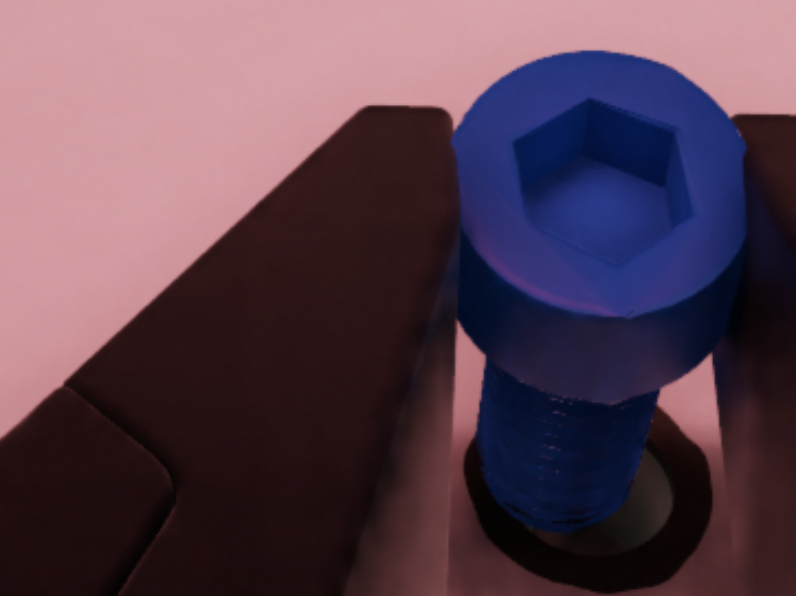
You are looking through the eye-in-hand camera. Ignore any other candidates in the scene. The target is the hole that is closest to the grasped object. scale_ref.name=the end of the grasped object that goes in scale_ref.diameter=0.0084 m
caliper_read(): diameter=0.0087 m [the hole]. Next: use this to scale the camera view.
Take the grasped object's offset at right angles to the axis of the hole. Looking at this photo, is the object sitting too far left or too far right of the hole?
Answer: It's sitting too far left.
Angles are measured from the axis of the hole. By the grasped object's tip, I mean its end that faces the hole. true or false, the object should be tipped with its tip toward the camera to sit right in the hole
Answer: true
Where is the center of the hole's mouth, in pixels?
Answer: (588, 482)
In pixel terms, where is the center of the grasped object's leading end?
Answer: (556, 454)
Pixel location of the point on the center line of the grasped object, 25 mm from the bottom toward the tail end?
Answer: (596, 216)
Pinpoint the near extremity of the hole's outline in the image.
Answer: (578, 554)
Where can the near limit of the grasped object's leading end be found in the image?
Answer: (543, 533)
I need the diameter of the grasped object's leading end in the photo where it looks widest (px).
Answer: 167 px
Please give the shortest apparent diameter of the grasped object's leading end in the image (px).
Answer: 151 px
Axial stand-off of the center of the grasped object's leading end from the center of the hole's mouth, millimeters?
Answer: 2 mm
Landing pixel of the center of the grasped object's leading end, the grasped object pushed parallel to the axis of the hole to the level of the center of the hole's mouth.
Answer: (552, 480)
